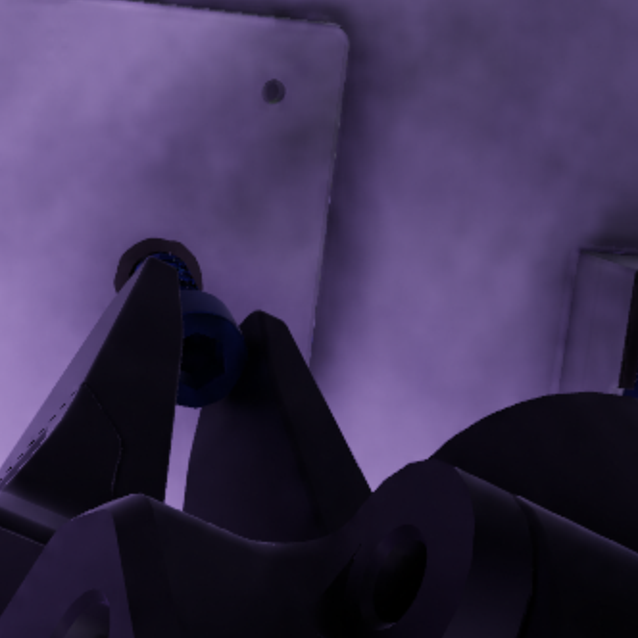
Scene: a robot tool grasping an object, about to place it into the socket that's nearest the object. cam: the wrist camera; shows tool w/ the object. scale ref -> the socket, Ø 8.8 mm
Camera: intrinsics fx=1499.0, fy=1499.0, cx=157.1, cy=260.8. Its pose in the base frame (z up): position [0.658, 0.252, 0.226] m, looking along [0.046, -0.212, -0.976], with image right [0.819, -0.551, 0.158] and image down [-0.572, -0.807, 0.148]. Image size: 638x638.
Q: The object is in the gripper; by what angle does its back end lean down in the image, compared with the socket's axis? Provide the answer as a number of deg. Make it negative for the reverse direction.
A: 11
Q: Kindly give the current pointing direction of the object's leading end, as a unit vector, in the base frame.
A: [0.12, 0.14, -0.98]
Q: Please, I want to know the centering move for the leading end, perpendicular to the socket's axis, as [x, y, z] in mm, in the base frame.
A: [0.0, -2.4, 0.0]
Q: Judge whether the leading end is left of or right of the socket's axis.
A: Left
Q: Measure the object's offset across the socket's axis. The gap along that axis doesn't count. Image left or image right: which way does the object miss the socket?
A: Image left
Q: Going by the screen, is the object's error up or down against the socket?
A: The error is up on the screen.
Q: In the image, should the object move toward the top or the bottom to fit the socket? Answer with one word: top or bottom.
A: bottom
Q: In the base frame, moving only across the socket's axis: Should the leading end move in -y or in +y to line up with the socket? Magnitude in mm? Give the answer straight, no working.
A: 2 mm -y
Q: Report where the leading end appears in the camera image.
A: (160, 279)
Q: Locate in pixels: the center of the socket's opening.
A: (158, 281)
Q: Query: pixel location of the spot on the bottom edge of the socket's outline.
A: (158, 311)
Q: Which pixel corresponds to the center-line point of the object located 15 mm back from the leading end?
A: (176, 318)
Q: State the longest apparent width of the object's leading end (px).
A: 59
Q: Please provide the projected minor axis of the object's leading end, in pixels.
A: 55
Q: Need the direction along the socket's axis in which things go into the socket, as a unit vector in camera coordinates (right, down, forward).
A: [-0.16, -0.15, 0.98]
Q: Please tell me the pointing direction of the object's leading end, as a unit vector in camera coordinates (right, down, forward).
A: [-0.13, -0.33, 0.94]
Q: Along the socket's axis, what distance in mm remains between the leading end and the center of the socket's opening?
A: Hard to tell from nearly end-on: roughly 0 to 17 mm. A look from the side would help.
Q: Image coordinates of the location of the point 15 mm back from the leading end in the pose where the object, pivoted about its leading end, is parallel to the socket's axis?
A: (179, 298)
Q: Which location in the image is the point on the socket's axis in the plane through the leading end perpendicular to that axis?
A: (169, 293)
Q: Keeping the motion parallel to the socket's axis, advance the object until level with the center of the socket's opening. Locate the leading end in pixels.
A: (149, 268)
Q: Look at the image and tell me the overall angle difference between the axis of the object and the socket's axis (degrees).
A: 11
